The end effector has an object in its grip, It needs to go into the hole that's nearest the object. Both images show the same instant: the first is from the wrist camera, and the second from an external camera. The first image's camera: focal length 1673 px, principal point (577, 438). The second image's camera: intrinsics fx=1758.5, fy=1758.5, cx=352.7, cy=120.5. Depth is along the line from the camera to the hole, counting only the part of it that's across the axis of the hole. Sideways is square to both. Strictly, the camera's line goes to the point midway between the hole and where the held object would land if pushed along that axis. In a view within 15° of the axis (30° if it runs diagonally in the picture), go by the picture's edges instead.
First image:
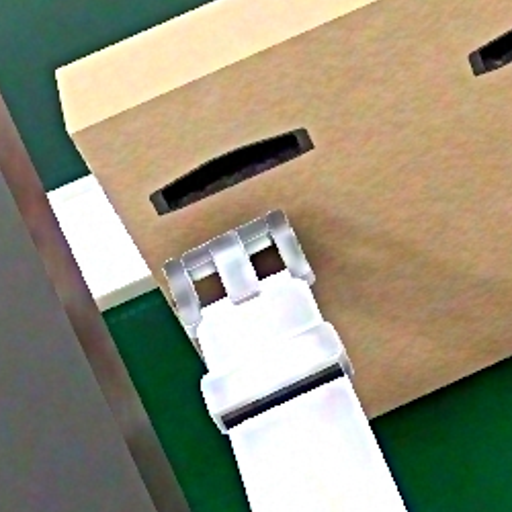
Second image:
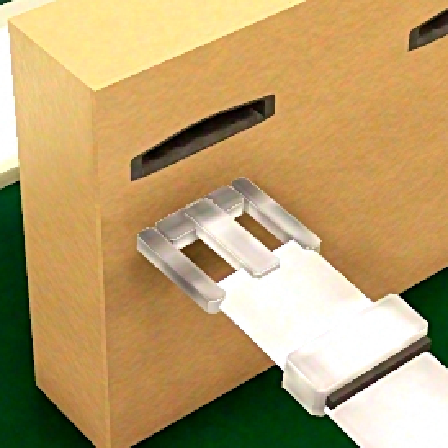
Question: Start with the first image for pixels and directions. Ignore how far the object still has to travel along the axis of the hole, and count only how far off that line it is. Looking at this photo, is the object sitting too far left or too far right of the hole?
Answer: It's sitting too far left.
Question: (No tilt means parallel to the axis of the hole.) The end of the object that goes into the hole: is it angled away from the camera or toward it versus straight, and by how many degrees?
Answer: Toward the camera, 3.7°
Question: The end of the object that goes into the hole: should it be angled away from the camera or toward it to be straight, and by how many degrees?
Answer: Away from the camera, 3.7°
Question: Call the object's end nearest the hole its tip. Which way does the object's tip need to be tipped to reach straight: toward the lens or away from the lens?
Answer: Away from the lens, by 3.7°.
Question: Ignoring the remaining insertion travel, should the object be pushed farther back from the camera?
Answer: No.
